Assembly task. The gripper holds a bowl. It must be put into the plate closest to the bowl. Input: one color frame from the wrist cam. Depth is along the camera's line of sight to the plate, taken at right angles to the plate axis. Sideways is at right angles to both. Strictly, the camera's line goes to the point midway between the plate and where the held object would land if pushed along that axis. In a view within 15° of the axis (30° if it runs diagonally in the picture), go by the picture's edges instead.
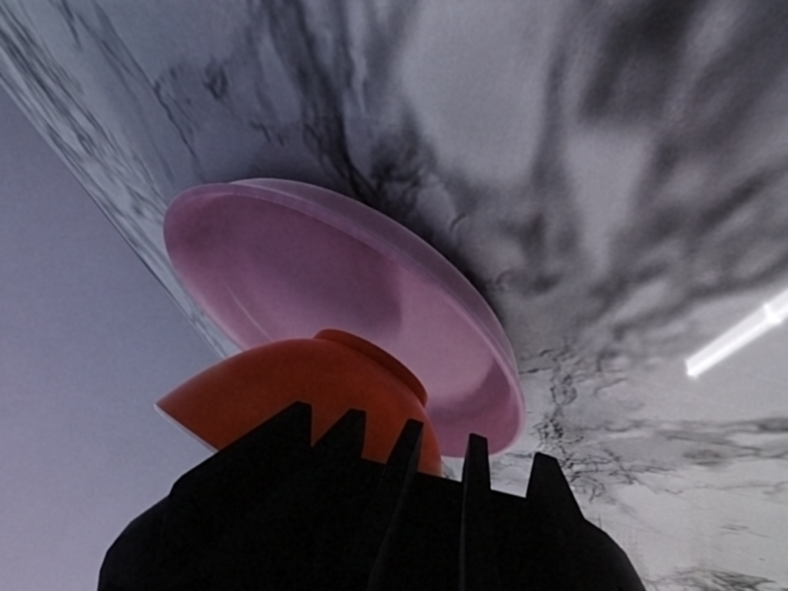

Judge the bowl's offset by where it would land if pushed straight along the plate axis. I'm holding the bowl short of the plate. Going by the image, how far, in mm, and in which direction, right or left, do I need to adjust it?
21 mm, left
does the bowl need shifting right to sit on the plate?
no
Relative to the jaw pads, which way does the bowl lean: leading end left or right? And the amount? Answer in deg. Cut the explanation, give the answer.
right, 17°
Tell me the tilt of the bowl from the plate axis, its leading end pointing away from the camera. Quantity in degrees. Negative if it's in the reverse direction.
-3
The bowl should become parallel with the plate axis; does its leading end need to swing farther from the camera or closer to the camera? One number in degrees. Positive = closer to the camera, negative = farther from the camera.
-3
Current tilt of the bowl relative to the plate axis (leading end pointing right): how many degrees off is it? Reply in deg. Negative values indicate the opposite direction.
1
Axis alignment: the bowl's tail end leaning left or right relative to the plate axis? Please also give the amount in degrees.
left, 1°
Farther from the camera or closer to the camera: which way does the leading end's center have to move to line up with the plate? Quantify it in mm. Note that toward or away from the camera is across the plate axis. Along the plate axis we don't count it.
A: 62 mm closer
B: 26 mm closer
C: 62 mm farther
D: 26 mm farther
D
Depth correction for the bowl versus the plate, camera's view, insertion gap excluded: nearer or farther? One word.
farther
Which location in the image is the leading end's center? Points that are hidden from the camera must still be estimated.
[369, 371]
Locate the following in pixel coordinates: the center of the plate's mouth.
[327, 358]
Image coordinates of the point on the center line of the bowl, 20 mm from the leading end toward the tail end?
[345, 409]
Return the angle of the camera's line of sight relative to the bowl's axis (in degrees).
71°
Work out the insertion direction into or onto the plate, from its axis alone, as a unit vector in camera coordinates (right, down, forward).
[0.44, -0.69, 0.57]
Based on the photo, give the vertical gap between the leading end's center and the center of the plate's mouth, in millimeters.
4 mm
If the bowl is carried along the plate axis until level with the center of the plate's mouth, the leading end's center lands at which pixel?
[372, 364]
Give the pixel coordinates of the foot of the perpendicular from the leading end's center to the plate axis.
[323, 364]
